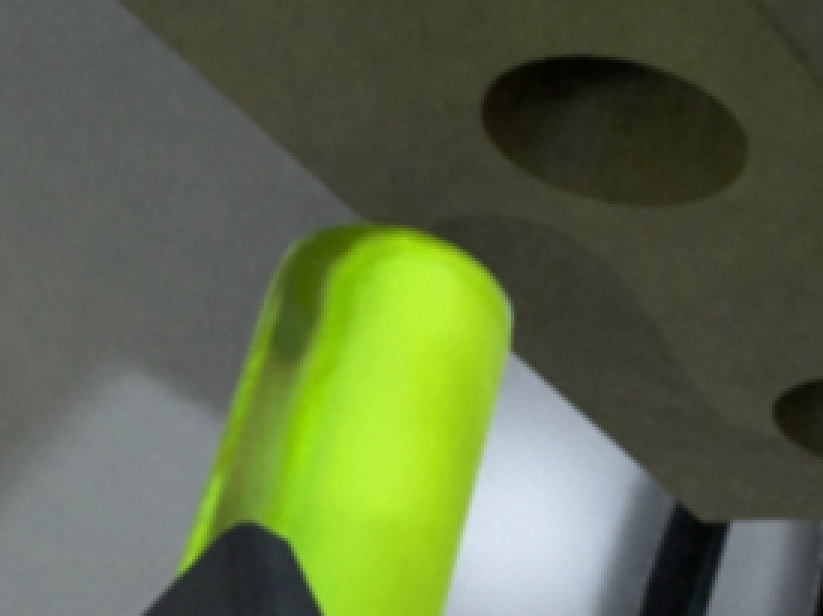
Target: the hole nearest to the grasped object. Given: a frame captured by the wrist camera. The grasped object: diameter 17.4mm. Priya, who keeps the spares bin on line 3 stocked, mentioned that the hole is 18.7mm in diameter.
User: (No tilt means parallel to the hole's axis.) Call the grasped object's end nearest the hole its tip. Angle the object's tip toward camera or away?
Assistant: toward
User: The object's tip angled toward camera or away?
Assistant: away
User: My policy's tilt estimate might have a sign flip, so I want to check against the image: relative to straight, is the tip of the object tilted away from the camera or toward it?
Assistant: The tip is tilted away from the camera.
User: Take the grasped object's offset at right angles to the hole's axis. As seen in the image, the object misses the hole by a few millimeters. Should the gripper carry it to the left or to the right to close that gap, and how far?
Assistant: To the right, 11.7 mm
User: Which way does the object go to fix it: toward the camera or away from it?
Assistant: Toward the camera, 8.5 mm.
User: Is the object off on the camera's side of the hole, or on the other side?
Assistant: the other side
